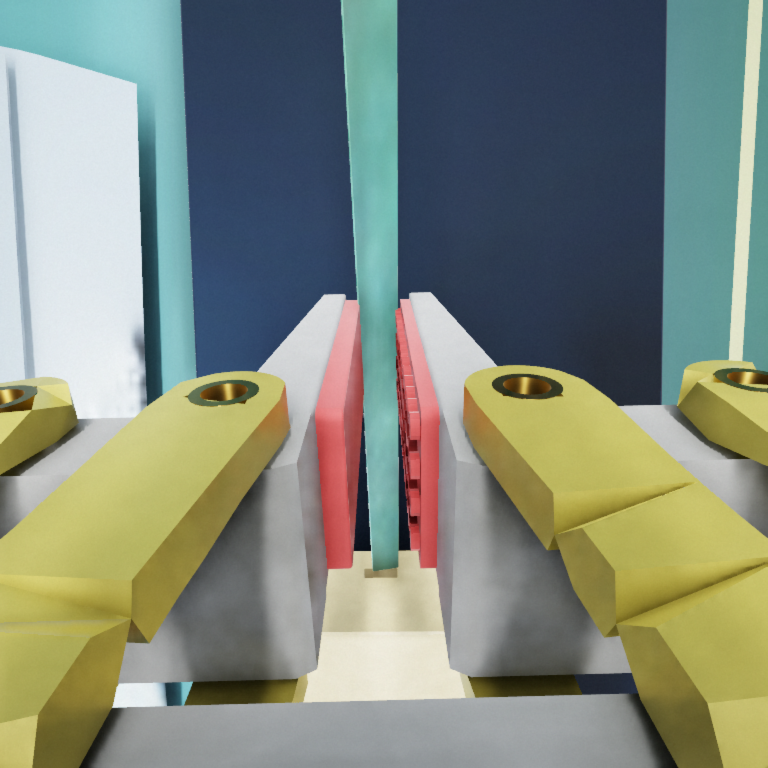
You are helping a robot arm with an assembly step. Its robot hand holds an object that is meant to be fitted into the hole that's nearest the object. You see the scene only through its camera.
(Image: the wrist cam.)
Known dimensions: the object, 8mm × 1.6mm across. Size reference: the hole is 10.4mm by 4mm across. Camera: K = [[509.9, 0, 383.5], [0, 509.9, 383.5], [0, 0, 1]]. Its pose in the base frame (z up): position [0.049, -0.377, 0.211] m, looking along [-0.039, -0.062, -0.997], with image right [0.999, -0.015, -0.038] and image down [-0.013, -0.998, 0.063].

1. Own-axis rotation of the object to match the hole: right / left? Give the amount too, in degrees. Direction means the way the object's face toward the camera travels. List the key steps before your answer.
Across its leading end, its midline runs from (372, 569) to (398, 565)
Matched to the hole, that would run from (372, 567) to (398, 567)
So it's rolled about 10° right
=> Left, 10°

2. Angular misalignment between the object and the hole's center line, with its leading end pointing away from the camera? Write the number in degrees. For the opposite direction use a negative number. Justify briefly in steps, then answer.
If it were straight, the object would be seen about 48° from end-on
It's seen about 34° from end-on
Its back end leans 48 - 34 = 14° toward the camera, so its leading end points away from the camera
=> 14

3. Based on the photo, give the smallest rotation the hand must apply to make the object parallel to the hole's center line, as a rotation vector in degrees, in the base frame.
[-15, 0, 1]

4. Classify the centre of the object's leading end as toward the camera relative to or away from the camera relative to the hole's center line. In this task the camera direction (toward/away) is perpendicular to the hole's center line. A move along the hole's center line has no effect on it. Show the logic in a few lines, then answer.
Leading end at (385, 567), hole at (380, 573)
Gap along the axis ≈ 2.8 mm
Pushed straight in, it lands at (385, 574)
Its miss has a component of 1.7 px toward the camera
Scale that way ≈ 2.33 px/mm
Offset = 1.7 / 2.33 = 0.7 mm
=> Toward

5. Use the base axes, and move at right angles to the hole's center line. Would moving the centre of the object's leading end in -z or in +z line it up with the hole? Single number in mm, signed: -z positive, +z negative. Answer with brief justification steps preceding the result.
Move right ≈ -1.5 mm, along [1.00, 0.02, -0.06]
Move away from the camera ≈ 0.8 mm, along [-0.06, 0.31, -0.95]
z: -1.5 × -0.06 + 0.8 × -0.95 = -0.7 mm
=> 0.7

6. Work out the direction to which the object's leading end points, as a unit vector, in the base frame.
[-0.02, -0.84, -0.54]
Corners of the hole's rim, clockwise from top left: (364, 568), (397, 568), (397, 577), (363, 577)
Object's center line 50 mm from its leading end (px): (381, 448)
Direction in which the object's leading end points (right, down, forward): [0.02, 0.80, 0.60]
